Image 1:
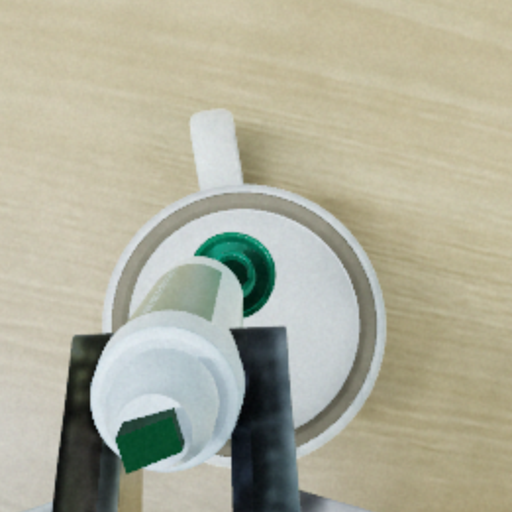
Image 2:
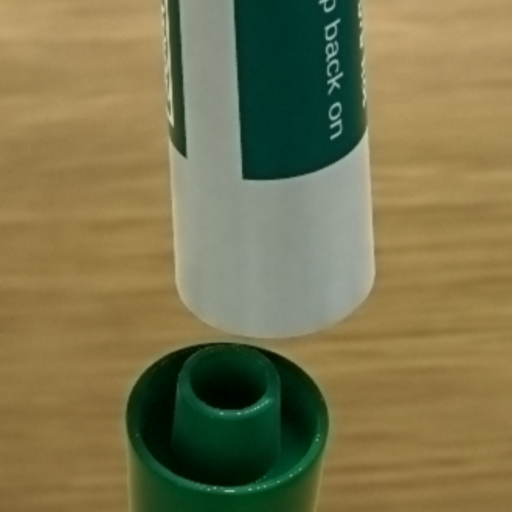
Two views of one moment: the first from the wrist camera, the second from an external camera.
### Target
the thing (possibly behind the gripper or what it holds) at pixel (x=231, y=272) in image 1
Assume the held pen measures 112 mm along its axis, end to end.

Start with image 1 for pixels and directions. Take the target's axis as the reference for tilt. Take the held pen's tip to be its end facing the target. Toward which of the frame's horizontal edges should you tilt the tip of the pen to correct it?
Toward the bottom edge
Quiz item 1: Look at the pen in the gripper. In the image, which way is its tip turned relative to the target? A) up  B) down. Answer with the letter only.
A
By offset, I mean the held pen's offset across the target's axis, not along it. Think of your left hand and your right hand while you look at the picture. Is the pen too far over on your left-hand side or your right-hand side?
It's too far over on the left-hand side.
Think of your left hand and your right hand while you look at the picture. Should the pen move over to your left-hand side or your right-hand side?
It should move over to the right-hand side.
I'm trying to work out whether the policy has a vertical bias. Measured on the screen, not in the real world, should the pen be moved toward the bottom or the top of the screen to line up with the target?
Top
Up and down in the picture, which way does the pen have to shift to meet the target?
Up
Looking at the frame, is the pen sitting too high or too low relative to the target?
Too low
